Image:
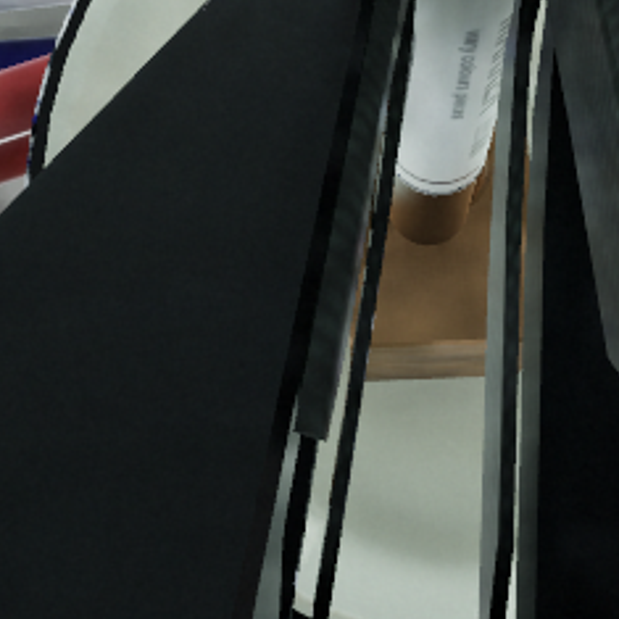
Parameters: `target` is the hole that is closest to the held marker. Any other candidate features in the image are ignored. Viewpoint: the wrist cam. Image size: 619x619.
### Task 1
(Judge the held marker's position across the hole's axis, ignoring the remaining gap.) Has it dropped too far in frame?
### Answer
Yes
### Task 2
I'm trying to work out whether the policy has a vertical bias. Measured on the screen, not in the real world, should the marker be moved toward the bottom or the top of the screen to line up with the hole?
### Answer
Top
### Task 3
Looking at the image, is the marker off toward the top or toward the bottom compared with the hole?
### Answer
It's off toward the bottom of the image.
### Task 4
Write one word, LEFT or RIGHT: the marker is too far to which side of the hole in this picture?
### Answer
LEFT
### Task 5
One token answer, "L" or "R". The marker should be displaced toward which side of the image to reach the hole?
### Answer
R
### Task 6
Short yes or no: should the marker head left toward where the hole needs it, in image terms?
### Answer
No
